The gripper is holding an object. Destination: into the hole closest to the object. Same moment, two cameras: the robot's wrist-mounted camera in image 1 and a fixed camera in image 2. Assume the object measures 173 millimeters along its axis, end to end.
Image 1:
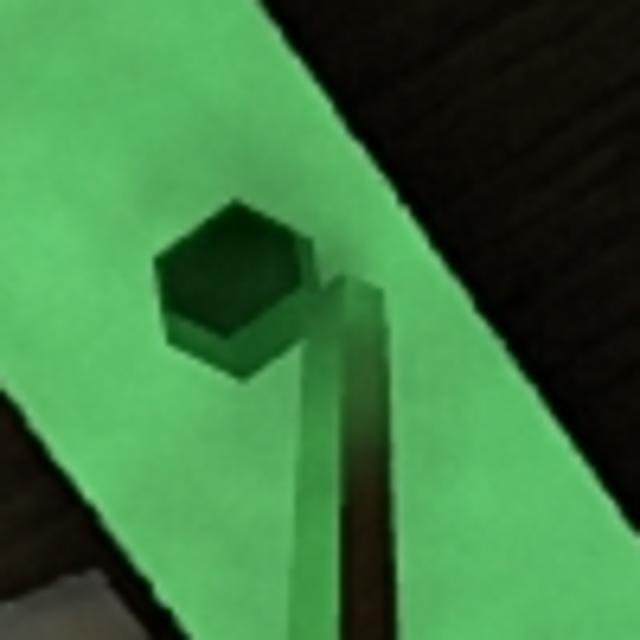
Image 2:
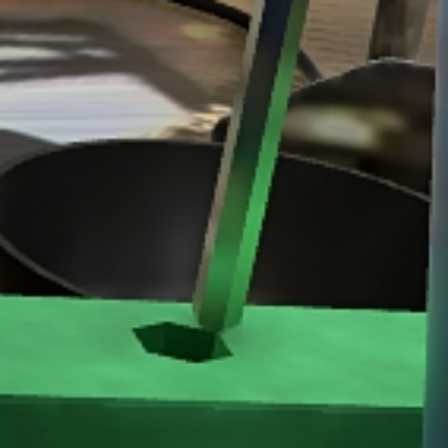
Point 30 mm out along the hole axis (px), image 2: (240, 19)
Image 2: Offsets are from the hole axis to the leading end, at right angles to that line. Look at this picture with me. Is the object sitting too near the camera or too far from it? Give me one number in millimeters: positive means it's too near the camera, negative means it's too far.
-5.0 mm
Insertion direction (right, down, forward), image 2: [-0.19, 0.94, 0.27]
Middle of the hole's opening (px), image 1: (239, 291)
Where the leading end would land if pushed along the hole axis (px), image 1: (346, 312)
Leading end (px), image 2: (214, 323)
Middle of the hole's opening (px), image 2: (182, 342)
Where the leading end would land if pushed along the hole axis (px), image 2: (213, 326)
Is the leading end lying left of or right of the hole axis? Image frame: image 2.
Right
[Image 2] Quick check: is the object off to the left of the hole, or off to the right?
It's off to the right.
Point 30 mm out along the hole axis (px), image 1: (290, 398)
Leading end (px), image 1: (346, 313)
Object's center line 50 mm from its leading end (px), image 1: (394, 548)
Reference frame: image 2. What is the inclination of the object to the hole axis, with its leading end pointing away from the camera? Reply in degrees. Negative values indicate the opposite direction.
4
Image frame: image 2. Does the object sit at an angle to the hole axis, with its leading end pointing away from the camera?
Yes
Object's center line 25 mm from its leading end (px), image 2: (263, 65)
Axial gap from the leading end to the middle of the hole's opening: 0.3 mm
